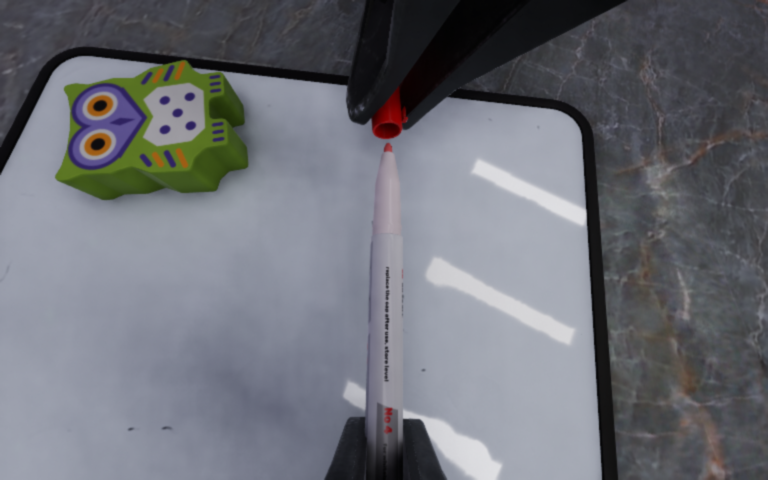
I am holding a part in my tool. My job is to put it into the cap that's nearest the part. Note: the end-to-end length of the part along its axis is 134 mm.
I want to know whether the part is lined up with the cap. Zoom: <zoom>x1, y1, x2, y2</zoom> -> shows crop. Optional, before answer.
<zoom>310, 90, 450, 230</zoom>
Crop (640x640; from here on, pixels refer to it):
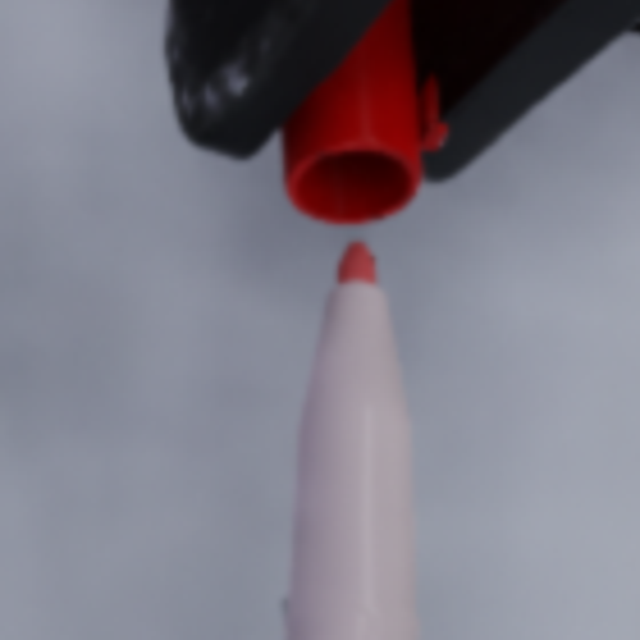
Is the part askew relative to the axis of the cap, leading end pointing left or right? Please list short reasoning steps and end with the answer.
Leading end at x=358, y=244
20 mm back along its center line: x=354, y=498
If it were straight, that would be at x=377, y=498
The difference has a component of 22.7 px left
At about 14.27 px/mm, that's 22.7 / 14.27 = 1.6 mm
Its rear end leans asin(1.6 / 20) = 5° that way, so its leading end points right
Answer: Right
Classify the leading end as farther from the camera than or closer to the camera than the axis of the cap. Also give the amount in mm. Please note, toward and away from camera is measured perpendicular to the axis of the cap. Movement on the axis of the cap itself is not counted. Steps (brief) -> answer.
Leading end at x=358, y=244, cap at x=353, y=186
Gap along the axis ≈ 6.4 mm
Pushed straight in, it lands at x=352, y=168
Its miss has a component of 18.0 px closer to the camera
Scale that way ≈ 8.01 px/mm
Offset = 18.0 / 8.01 = 2.2 mm
Answer: Closer, 2.2 mm
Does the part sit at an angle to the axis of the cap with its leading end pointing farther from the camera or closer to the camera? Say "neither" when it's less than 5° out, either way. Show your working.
Leading end at x=358, y=244
20 mm back along its center line: x=354, y=498
If it were straight, that would be at x=377, y=498
The difference has a component of 1.1 px closer to the camera
At about 5.33 px/mm, that's 1.1 / 5.33 = 0.2 mm
Its rear end leans asin(0.2 / 20) = 1° that way, so its leading end points farther from the camera
Answer: neither
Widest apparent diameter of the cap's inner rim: 115 px
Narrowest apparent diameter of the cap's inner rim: 69 px
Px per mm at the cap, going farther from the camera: 7.8
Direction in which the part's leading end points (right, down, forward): [0.02, -0.97, 0.25]
